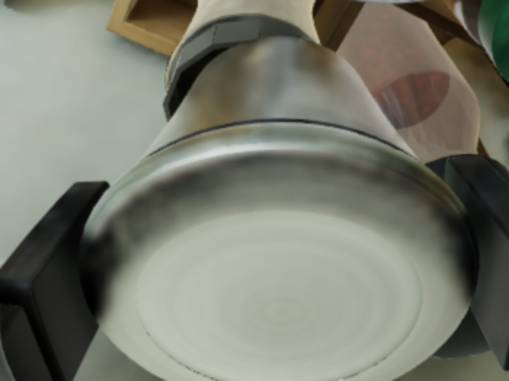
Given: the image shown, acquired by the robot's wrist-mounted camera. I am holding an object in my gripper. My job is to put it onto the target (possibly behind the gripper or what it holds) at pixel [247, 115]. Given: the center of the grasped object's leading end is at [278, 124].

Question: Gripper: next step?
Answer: Tilt the object's tail end 5° away from the viewer, pivoting on its leading end. Shift the object 8.1 mm to the left. Then push it straight on.
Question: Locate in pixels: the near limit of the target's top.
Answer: [247, 38]
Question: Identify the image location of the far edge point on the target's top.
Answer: [247, 180]
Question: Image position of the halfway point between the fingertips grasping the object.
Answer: [279, 206]
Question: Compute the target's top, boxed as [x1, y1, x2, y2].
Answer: [163, 40, 330, 179]
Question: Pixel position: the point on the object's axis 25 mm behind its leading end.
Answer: [278, 183]
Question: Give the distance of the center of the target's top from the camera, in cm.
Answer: 13.4 cm
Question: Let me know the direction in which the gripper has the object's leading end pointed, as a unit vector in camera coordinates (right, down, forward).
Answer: [0.01, -0.39, 0.92]
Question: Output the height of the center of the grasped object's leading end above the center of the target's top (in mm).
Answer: 3.4
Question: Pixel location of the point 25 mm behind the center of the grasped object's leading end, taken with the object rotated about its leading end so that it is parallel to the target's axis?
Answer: [280, 191]
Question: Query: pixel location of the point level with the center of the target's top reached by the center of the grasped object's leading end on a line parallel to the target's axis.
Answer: [278, 117]
